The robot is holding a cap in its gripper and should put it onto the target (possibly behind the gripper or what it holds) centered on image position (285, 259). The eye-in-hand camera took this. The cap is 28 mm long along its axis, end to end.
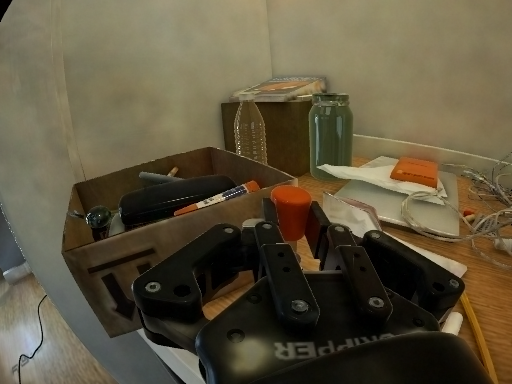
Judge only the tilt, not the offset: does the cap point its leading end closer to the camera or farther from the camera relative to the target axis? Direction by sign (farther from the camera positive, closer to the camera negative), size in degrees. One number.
2
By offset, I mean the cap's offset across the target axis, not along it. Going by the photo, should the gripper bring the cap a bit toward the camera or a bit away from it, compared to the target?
A bit toward the camera, 12.1 mm.
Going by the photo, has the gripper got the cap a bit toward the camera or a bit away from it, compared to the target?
A bit away from the camera, 12.1 mm.
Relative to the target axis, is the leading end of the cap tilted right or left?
Left
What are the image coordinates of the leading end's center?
x=285, y=229
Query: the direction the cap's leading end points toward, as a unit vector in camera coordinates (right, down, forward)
[-0.09, 0.89, 0.45]
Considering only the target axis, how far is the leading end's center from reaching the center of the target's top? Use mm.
16.0 mm
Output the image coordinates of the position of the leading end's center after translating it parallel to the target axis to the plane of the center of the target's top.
x=286, y=248
